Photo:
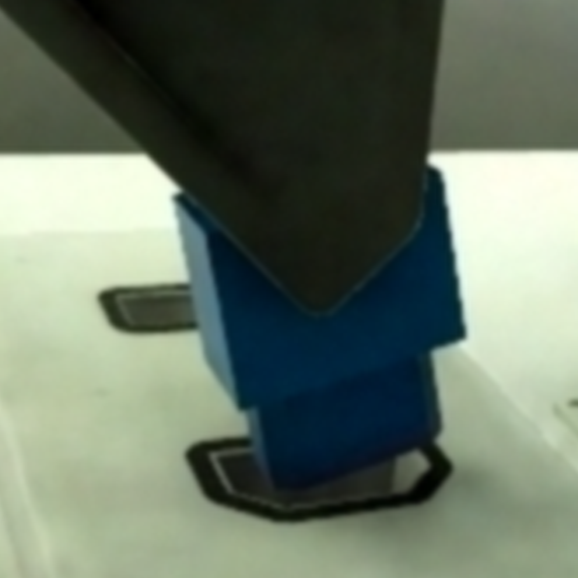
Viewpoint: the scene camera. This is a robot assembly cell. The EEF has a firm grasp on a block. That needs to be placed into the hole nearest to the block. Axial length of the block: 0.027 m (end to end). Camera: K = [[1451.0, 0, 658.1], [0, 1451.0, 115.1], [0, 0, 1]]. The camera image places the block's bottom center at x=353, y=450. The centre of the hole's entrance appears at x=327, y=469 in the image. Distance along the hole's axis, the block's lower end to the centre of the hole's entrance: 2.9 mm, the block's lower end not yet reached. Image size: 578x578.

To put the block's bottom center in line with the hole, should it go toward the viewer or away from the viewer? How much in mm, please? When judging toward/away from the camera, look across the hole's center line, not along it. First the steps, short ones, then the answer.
Bottom at x=353, y=450, hole at x=327, y=469
Gap along the axis ≈ 2.9 mm
Pushed straight in, it lands at x=349, y=477
Its miss has a component of 6.2 px toward the viewer
Scale that way ≈ 5.57 px/mm
Offset = 6.2 / 5.57 = 1.1 mm
Answer: Away, 1.1 mm
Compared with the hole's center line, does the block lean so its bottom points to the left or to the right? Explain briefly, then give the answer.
Bottom at x=353, y=450
10 mm back along its center line: x=337, y=353
If it were straight, that would be at x=367, y=352
The difference has a component of 29.8 px to the left
At about 11.15 px/mm, that's 29.8 / 11.15 = 2.7 mm
Its tail end leans asin(2.7 / 10) = 16° that way, so its bottom points to the right
Answer: Right
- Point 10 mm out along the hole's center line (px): x=340, y=373
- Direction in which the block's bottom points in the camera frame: [0.09, 0.95, 0.30]
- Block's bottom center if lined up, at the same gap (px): x=330, y=441
